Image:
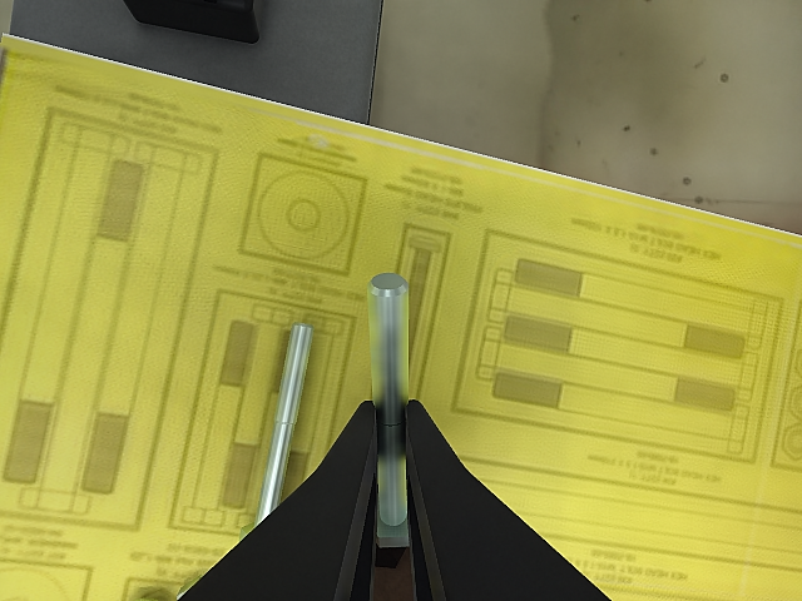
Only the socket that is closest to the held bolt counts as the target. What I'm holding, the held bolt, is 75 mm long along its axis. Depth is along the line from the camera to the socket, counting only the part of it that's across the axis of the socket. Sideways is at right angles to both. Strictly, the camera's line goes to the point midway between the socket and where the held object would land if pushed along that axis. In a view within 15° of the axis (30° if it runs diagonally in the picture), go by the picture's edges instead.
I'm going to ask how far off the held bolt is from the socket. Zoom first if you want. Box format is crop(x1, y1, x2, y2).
crop(290, 331, 560, 601)
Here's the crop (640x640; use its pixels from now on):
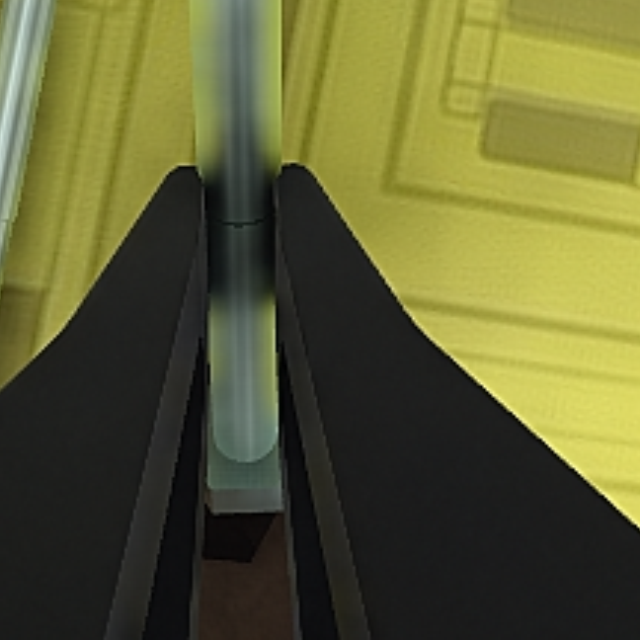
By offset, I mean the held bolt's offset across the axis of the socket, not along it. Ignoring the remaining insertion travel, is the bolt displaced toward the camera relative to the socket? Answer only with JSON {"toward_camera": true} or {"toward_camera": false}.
{"toward_camera": false}
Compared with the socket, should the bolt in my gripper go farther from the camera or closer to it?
It should go closer to the camera.
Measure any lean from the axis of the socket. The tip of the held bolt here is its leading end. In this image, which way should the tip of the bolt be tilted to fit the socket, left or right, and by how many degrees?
Left, 14 degrees
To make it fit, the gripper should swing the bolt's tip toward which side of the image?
Left
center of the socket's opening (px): [212, 495]
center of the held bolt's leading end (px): [246, 460]
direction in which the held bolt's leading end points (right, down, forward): [0.01, 0.83, 0.55]
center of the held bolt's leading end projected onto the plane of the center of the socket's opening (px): [236, 481]
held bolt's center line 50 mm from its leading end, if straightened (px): [386, 143]
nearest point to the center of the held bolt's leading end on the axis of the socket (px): [221, 474]
